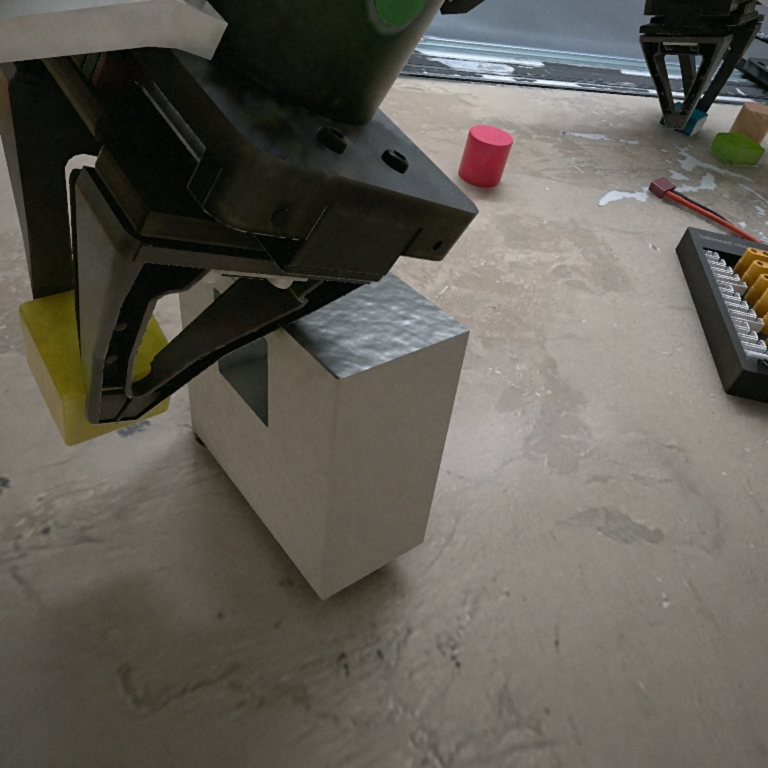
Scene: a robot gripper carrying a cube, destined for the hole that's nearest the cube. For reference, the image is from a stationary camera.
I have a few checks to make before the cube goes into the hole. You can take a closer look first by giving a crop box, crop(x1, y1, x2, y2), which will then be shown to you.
crop(0, 100, 350, 450)
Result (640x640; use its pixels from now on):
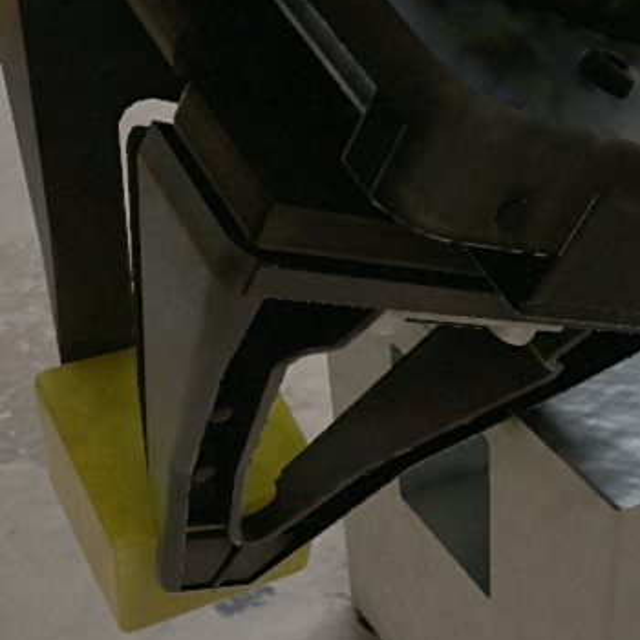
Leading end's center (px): [277, 449]
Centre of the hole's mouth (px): [440, 470]
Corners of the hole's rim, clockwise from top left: [389, 339], [489, 440], [490, 600], [399, 495]
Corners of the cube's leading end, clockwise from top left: [242, 317], [329, 478], [310, 570], [233, 424]
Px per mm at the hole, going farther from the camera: 2.3
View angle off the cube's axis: 75 deg
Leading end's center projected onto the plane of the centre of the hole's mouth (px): [397, 414]
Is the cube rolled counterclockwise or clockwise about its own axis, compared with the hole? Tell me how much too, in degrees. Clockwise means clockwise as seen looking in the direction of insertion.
25 deg clockwise
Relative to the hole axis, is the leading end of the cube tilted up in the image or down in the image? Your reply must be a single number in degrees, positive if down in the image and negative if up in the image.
-1
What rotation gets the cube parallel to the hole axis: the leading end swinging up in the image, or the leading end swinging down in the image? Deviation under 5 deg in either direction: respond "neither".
neither
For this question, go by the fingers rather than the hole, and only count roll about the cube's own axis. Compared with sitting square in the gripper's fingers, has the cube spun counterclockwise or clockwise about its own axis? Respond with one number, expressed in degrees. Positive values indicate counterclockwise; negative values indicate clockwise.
-10
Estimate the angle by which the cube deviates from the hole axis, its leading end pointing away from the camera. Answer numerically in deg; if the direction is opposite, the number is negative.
+1
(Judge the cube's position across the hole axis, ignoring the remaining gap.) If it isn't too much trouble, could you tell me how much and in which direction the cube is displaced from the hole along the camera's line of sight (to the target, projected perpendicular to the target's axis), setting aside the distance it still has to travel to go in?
10.0 mm away from the camera
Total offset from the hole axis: 14.6 mm
